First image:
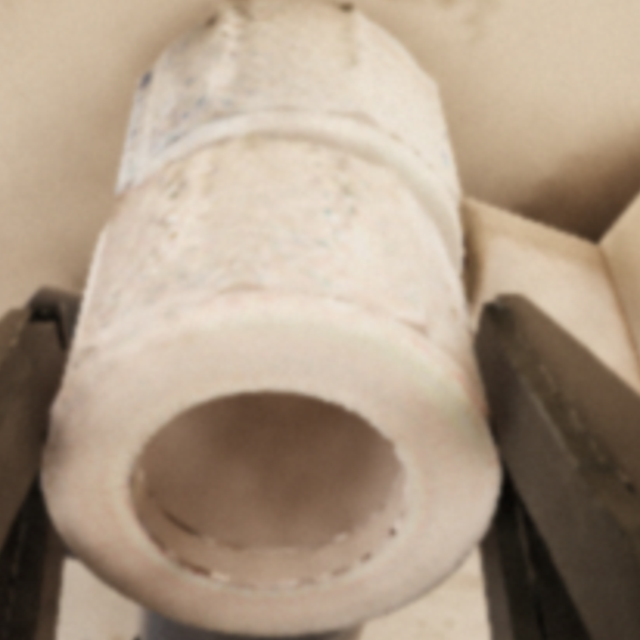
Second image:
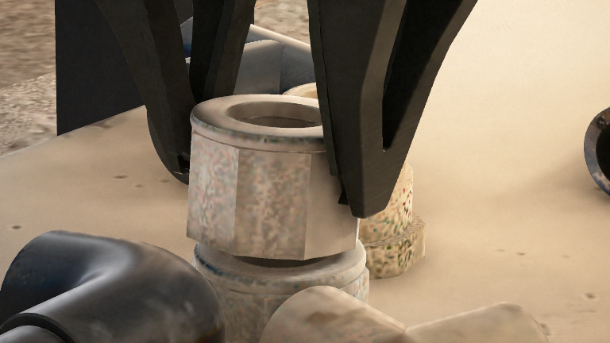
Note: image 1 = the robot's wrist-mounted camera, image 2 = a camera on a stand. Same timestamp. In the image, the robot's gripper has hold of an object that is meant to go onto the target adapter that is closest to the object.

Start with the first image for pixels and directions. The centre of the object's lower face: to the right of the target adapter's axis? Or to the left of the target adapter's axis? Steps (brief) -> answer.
Leading end at (270, 292), target adapter at (286, 269)
Gap along the axis ≈ 3.0 mm
Pushed straight on, it lands at (270, 272)
Its miss has a component of 15.8 px to the left
Scale that way ≈ 9.31 px/mm
Offset = 15.8 / 9.31 = 1.7 mm
So: left
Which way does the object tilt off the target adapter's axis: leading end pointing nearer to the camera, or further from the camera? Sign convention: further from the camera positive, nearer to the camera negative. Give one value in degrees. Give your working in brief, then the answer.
If it were straight, the object would be seen about 44° from end-on
It's seen about 38° from end-on
Its back end leans 44 - 38 = 6° nearer to the camera, so its leading end points further from the camera
So: +6
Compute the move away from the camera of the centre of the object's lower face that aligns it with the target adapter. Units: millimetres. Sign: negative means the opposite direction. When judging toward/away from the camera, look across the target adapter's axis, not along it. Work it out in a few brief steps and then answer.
The first image: leading end at (270, 292), target adapter at (286, 269)
The second image: leading end at (272, 233), target adapter at (279, 247)
Let g be the gap along the axis, d the offset away from the first image's camera, and s the offset to the right in the first image
s ≈ -1.7 mm
In the first image it looks 2.3 mm out along the axis: 0.68 g + 0.73 d + 0.01 s = 2.3
In the second image it looks 3.0 mm out along the axis: 0.93 g - 0.32 d - 0.19 s = 3.0
Solving: g = 3.0 mm, d = 0.4 mm
So: -0.4
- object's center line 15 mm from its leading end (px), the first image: (269, 393)
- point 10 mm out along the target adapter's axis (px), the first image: (287, 338)
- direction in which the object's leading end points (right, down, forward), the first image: [0.02, -0.48, 0.88]
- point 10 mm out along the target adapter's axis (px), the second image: (280, 204)
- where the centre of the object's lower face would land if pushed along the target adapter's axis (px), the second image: (272, 246)
